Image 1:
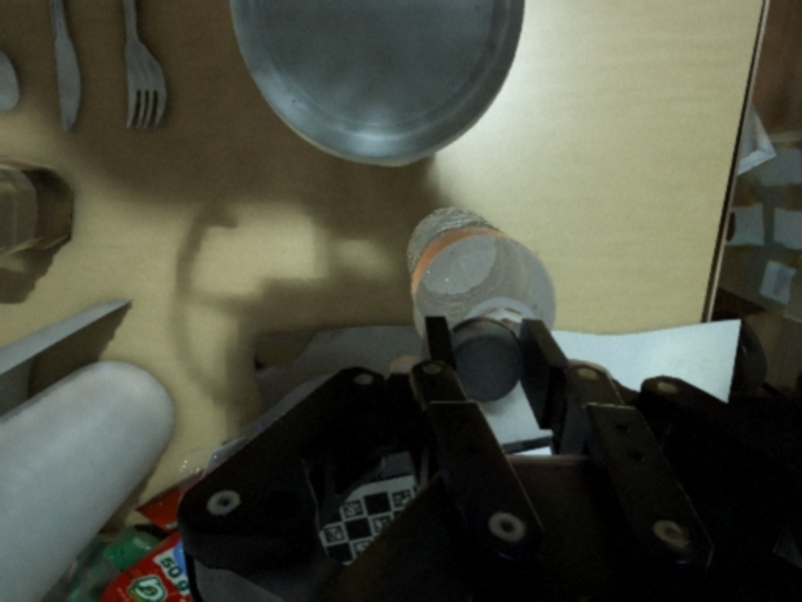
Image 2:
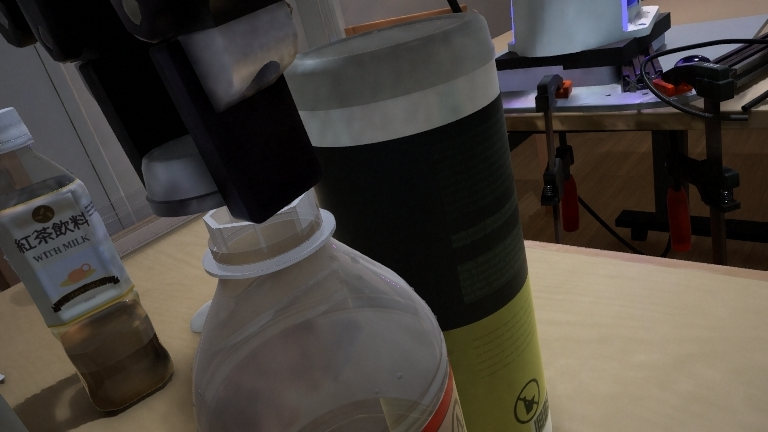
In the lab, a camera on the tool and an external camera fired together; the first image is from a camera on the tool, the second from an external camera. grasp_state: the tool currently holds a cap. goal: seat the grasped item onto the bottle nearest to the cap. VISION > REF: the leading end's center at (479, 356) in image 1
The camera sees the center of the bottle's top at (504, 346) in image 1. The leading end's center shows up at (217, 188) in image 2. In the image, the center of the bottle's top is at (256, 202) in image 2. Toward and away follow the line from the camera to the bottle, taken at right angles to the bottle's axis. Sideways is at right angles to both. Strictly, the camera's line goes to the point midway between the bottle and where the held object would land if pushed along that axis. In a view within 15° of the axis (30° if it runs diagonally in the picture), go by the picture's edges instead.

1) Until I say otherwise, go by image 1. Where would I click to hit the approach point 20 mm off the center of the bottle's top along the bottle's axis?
(517, 368)
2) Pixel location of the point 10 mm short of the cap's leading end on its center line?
(484, 367)
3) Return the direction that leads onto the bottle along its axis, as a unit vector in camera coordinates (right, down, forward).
[0.00, -0.27, 0.96]
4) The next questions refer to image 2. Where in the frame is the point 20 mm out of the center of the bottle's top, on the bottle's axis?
(225, 116)
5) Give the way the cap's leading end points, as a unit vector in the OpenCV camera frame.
[0.22, 0.89, 0.39]
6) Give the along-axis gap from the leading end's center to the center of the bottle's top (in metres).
0.0039
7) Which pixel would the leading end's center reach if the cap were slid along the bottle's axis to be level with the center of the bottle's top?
(223, 204)
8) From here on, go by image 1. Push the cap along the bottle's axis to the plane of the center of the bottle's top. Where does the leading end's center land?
(478, 352)
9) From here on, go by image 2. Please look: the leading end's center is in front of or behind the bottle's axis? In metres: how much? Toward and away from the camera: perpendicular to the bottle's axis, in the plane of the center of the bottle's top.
0.0069 m behind
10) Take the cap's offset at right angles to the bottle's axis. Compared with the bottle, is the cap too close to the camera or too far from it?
Too far
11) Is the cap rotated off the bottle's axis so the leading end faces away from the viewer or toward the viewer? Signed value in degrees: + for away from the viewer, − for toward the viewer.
-0.3
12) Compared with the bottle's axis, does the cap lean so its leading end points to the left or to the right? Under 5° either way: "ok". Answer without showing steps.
ok
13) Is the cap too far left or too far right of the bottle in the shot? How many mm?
Left, 7.1 mm
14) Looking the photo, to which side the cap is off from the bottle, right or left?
Left
